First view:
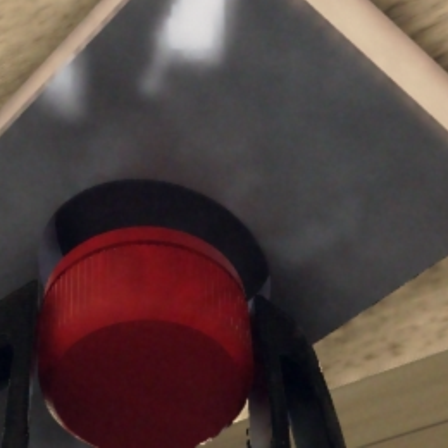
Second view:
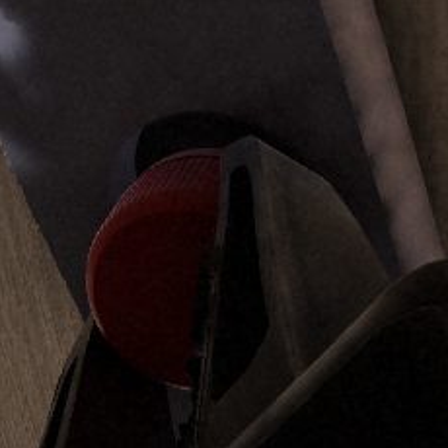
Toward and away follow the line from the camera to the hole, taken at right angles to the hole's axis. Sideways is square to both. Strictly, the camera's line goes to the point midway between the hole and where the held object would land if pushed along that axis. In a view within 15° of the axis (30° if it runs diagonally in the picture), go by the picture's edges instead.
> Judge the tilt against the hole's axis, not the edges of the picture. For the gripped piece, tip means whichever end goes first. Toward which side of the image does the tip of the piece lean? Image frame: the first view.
Left
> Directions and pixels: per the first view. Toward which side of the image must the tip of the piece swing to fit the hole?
Right
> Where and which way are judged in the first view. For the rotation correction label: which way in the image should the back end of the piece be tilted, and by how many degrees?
Left, 11°
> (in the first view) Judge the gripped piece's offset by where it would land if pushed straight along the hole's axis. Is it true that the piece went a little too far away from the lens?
Yes
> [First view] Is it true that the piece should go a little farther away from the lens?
No
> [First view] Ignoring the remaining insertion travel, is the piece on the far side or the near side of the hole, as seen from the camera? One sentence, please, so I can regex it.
It is on the far side.
